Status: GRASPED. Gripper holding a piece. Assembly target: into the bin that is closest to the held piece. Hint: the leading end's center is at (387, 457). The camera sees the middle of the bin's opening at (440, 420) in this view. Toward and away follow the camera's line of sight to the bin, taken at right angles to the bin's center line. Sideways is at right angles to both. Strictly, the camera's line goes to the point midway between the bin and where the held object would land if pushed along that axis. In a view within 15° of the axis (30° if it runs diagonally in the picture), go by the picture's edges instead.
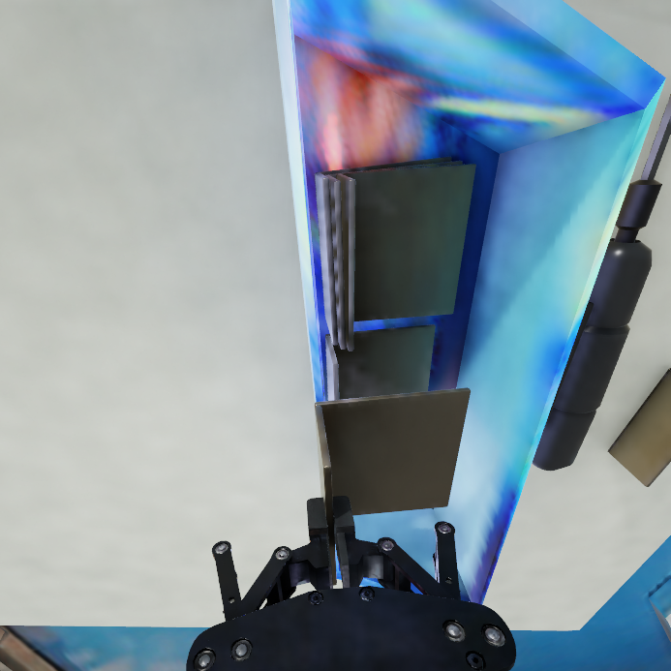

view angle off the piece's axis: 47 degrees
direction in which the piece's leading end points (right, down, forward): [-0.05, -0.53, 0.84]
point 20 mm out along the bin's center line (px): (457, 448)
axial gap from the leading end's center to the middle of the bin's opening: 3 mm
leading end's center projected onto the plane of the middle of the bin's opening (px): (386, 453)
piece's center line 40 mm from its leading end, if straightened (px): (411, 525)
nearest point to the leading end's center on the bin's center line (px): (442, 423)
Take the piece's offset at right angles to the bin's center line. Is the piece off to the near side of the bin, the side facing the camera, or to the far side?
far
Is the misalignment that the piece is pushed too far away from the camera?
Yes
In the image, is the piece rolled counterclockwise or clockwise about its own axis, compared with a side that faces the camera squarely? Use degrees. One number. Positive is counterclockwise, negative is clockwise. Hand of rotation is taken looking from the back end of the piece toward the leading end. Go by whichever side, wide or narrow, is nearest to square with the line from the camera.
-16
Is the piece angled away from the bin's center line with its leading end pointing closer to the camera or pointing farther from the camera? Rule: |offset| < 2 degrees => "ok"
ok
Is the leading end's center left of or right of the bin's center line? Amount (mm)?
left, 31 mm
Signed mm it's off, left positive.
31 mm
